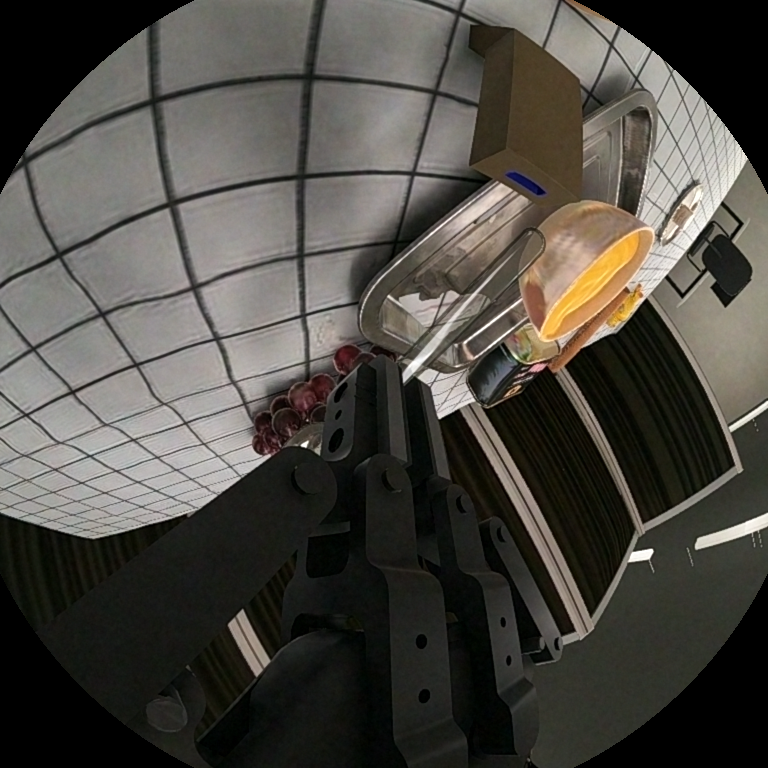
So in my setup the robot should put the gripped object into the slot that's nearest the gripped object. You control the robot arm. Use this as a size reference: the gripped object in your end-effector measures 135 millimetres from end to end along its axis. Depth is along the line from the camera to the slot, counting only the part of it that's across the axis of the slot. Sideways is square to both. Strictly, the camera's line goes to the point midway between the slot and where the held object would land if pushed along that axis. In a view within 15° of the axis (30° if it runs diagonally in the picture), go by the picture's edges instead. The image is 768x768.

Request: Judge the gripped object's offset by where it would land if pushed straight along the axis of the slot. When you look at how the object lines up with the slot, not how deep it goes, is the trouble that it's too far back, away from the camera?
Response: Yes

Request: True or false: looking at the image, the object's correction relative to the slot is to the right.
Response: False

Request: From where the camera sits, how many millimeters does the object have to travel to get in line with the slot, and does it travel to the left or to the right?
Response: 6.3 mm, to the left

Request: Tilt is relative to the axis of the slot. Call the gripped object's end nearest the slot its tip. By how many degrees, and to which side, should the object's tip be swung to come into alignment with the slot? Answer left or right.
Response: 32 degrees, left

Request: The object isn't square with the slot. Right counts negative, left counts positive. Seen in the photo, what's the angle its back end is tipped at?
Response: 32°
